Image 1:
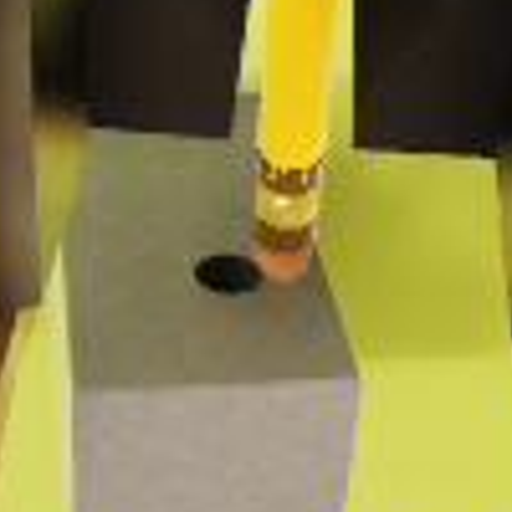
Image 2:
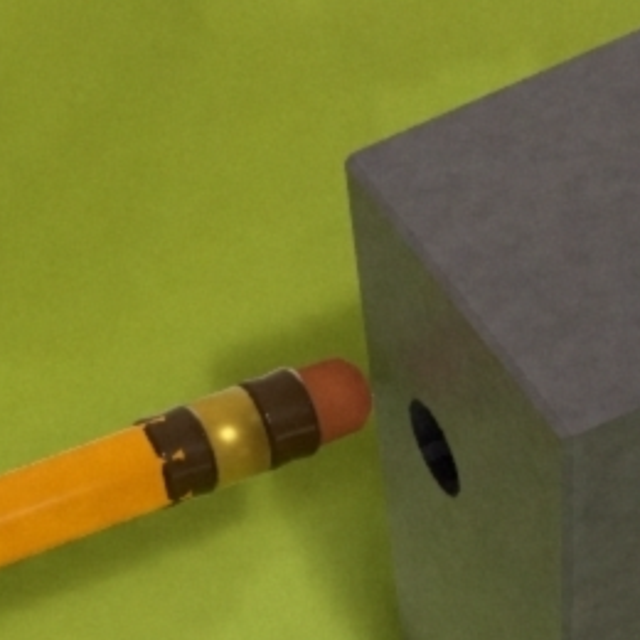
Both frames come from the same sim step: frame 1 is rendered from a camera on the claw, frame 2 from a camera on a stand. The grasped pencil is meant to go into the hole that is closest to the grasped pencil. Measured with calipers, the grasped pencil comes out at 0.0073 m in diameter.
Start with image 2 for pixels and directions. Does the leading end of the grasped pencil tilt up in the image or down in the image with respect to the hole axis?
down
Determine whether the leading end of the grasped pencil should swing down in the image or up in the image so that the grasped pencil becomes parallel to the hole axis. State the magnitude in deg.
3° up
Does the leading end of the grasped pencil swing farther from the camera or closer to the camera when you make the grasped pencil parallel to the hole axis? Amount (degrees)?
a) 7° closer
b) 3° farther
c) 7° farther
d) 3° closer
a
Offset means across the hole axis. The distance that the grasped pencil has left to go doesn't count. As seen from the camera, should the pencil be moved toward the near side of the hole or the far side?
near
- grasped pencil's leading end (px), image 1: [282, 267]
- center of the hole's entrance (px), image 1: [228, 273]
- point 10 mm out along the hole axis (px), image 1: [233, 204]
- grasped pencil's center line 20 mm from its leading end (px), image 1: [292, 134]
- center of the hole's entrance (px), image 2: [434, 448]
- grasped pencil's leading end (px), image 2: [362, 388]
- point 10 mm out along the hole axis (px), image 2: [315, 499]
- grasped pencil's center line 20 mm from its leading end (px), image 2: [126, 474]
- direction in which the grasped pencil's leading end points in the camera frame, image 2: [0.93, -0.35, 0.10]
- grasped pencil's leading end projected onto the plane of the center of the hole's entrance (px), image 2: [397, 372]
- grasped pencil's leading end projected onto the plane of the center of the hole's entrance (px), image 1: [280, 288]
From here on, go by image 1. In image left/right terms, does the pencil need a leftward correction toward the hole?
Yes
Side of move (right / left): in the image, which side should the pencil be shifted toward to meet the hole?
Left
